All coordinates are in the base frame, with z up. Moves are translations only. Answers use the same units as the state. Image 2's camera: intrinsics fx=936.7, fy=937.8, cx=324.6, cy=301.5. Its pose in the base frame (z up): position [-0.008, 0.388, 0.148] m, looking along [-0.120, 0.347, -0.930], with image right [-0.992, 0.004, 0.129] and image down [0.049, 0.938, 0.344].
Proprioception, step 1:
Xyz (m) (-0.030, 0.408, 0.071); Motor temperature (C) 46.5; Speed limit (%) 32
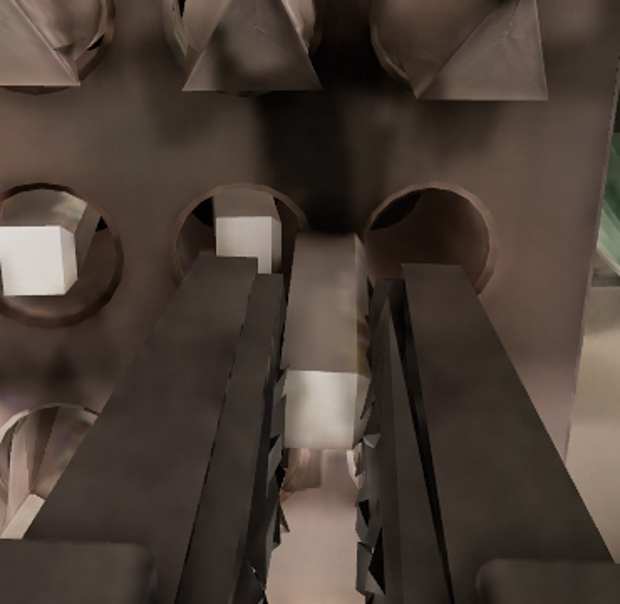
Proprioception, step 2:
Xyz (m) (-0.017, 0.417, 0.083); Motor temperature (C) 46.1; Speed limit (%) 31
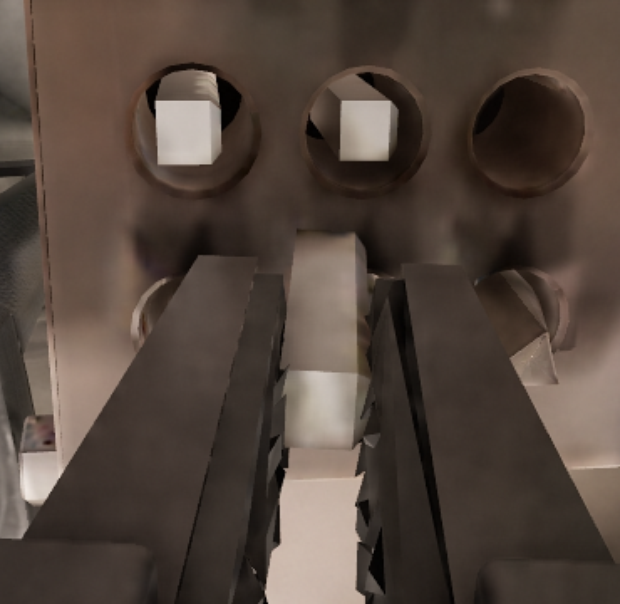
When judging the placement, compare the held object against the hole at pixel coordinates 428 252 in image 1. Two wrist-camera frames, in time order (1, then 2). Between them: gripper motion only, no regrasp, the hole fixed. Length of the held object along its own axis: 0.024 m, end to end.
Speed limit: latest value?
31%

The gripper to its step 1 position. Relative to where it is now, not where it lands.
(-0.013, -0.009, -0.012)
